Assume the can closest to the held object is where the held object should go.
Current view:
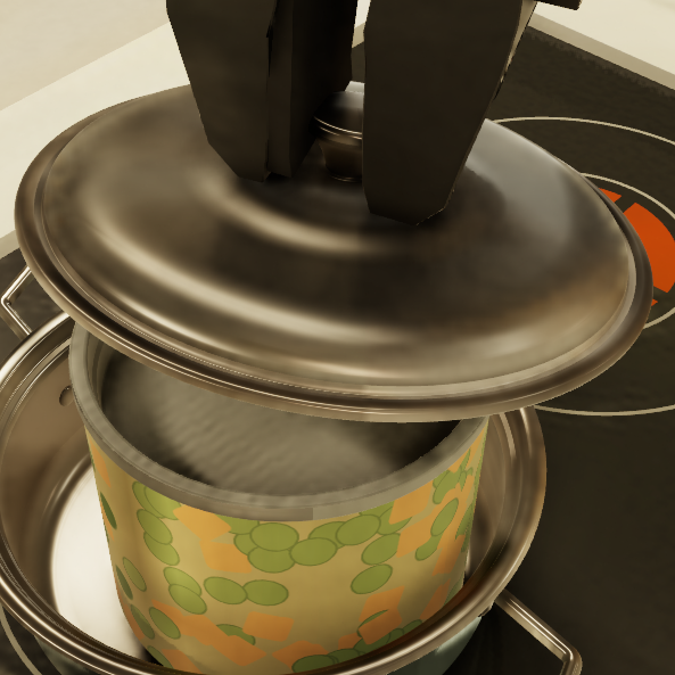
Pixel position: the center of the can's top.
(286, 340)

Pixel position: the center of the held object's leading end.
(339, 226)

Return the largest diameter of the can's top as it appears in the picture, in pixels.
435 px

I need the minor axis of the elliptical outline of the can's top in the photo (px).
301 px

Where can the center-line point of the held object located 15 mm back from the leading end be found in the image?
(353, 130)

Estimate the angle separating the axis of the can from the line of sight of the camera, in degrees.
46 deg

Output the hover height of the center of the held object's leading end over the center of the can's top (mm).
20.3 mm

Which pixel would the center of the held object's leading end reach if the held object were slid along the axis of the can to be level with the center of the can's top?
(336, 329)

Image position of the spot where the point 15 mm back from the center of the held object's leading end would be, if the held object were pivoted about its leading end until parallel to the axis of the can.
(341, 138)

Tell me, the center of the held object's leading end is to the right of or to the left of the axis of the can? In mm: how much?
Right, 7.8 mm

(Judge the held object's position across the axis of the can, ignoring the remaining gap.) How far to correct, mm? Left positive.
7.8 mm

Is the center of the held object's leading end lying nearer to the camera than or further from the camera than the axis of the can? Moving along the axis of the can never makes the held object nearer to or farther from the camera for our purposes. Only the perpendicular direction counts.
Further

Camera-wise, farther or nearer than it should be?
Farther

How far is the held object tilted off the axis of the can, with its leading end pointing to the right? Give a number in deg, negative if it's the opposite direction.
-7

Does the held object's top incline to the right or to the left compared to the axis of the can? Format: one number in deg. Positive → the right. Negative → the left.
7

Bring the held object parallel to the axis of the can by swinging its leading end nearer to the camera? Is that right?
No
